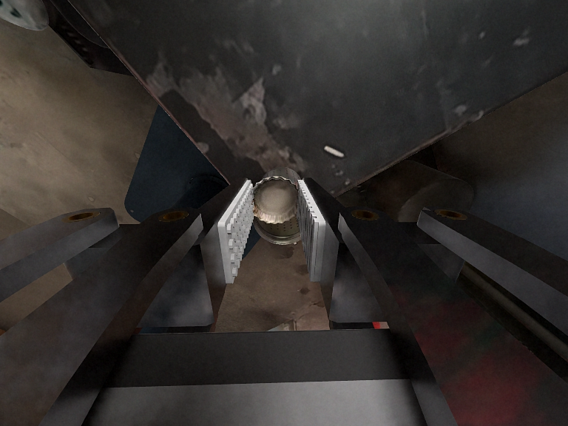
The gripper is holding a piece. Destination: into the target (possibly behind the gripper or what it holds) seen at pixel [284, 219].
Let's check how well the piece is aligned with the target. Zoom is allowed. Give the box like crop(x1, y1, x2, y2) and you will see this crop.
crop(200, 110, 380, 290)
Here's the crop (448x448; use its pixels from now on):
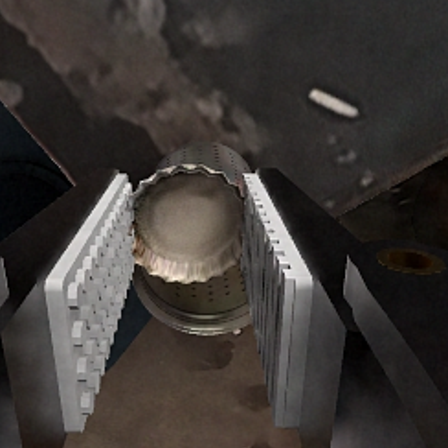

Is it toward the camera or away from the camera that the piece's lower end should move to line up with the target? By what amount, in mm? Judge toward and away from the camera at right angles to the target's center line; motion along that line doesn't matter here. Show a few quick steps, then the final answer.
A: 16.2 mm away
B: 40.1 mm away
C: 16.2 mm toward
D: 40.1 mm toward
Leading end at (187, 215), target at (209, 273)
Gap along the axis ≈ 1.3 mm
Pushed straight in, it lands at (187, 213)
Its miss has a component of 61.1 px toward the camera
Scale that way ≈ 3.77 px/mm
Offset = 61.1 / 3.77 = 16.2 mm
Answer: A

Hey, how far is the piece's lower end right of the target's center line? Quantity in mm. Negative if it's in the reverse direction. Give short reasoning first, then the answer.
Leading end at (187, 215), target at (209, 273)
Gap along the axis ≈ 1.3 mm
Pushed straight in, it lands at (187, 213)
Its miss has a component of 18.5 px left
Scale that way ≈ 4.25 px/mm
Offset = 18.5 / 4.25 = 4.4 mm
Answer: -4.4

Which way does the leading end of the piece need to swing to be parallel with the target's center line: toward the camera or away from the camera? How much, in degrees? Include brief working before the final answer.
Leading end at (187, 215)
10 mm back along its center line: (187, 240)
If it were straight, that would be at (188, 236)
The difference has a component of 3.8 px away from the camera
At about 4.33 px/mm, that's 3.8 / 4.33 = 0.9 mm
Its back end leans asin(0.9 / 10) = 5° that way, so its leading end points toward the camera
Answer: away, 5°
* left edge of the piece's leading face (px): (130, 218)
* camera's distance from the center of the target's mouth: 11.5 cm
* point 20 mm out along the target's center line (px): (213, 324)
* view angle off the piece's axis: 30°
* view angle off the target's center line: 32°
